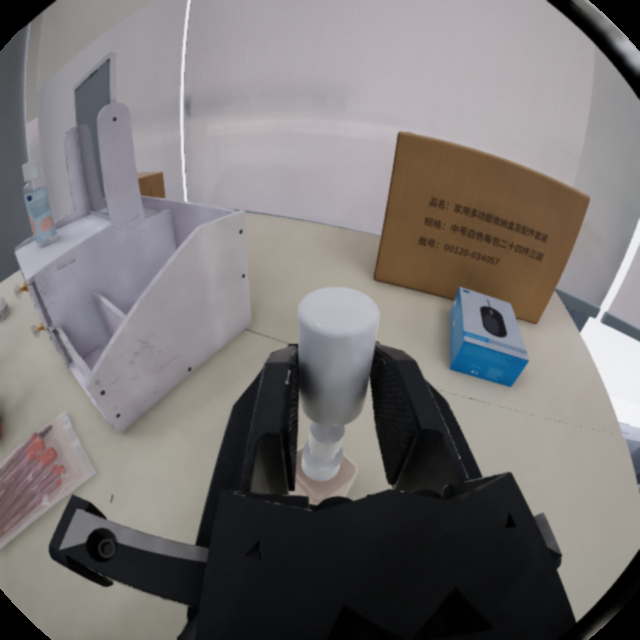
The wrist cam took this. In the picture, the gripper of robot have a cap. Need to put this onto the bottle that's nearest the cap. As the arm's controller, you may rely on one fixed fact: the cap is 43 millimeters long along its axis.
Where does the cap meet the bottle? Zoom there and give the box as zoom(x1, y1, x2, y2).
zoom(230, 260, 420, 450)
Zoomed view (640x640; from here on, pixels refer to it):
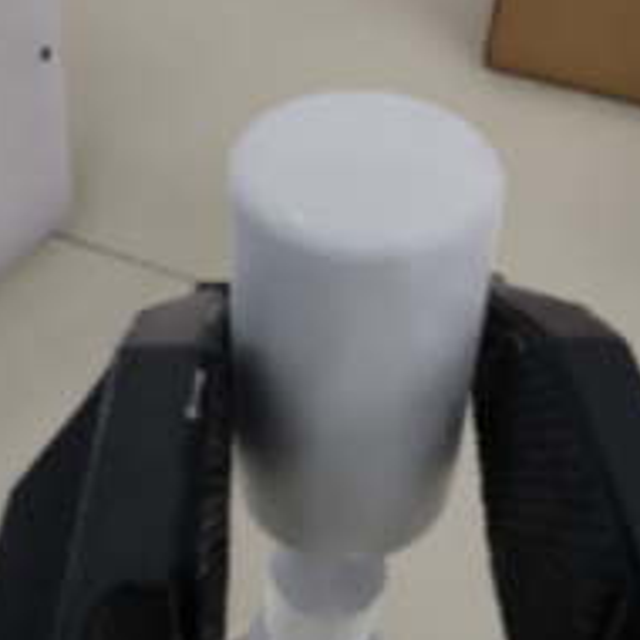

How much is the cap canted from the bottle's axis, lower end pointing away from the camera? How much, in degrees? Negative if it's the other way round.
0

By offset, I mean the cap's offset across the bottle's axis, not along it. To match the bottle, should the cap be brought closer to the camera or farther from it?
Closer

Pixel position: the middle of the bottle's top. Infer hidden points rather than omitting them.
[329, 565]

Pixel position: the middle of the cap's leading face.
[344, 473]

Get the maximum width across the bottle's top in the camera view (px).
118 px

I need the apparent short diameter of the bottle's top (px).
98 px

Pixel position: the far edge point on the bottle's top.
[338, 518]

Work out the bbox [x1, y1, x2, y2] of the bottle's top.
[270, 517, 388, 616]

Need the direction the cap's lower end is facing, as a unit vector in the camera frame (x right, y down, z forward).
[-0.02, 0.80, 0.59]

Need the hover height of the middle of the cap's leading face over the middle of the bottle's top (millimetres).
16.4 mm

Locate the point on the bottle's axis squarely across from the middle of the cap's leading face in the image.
[344, 488]

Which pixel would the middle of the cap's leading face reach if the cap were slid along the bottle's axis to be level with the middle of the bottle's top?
[329, 551]
